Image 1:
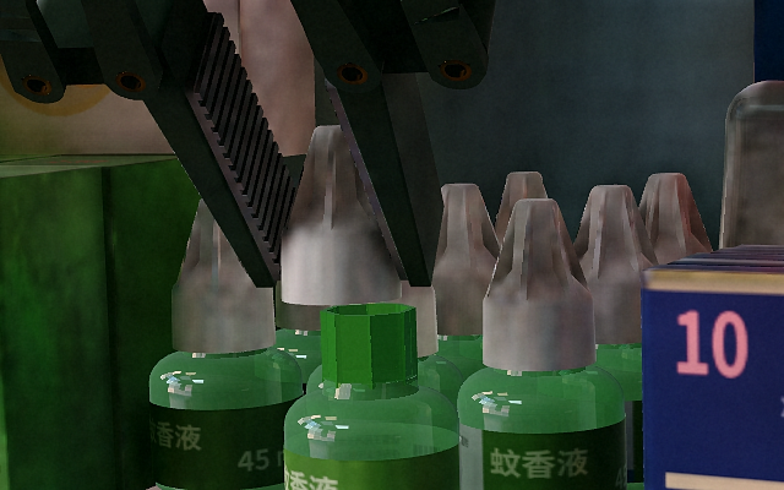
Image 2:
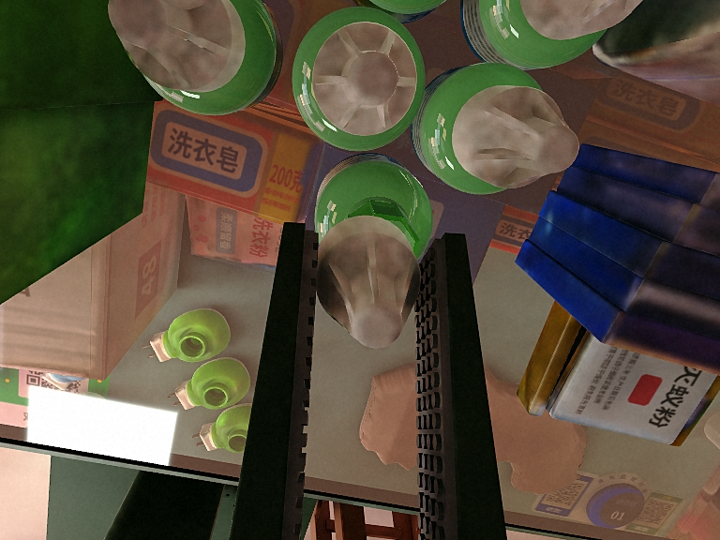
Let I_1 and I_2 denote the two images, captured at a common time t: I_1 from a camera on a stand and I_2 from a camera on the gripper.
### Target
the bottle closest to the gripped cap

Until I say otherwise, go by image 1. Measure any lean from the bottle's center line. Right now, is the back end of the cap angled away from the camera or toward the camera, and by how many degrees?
Away from the camera, 2 degrees
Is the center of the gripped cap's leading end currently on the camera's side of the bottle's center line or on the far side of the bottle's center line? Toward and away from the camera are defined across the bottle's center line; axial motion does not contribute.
Camera's side
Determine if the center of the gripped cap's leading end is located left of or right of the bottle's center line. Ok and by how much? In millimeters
5.8 mm left
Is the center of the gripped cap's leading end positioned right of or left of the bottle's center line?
Left
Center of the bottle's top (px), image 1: (367, 309)
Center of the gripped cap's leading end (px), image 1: (341, 299)
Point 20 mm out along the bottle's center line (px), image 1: (365, 221)
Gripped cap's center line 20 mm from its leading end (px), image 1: (338, 210)
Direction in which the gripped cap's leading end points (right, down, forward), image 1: [0.03, 1.00, 0.08]
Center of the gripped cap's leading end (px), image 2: (364, 262)
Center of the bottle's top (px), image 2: (382, 249)
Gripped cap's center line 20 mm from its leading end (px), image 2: (370, 290)
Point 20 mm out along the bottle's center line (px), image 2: (391, 276)
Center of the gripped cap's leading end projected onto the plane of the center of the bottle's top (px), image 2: (363, 259)
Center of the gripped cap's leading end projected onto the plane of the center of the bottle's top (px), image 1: (342, 311)
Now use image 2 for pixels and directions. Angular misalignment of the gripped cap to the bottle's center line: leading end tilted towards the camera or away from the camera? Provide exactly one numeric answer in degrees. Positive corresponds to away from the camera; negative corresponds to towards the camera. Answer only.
2
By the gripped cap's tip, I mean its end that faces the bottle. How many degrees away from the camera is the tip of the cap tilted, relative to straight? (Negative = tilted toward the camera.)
2°
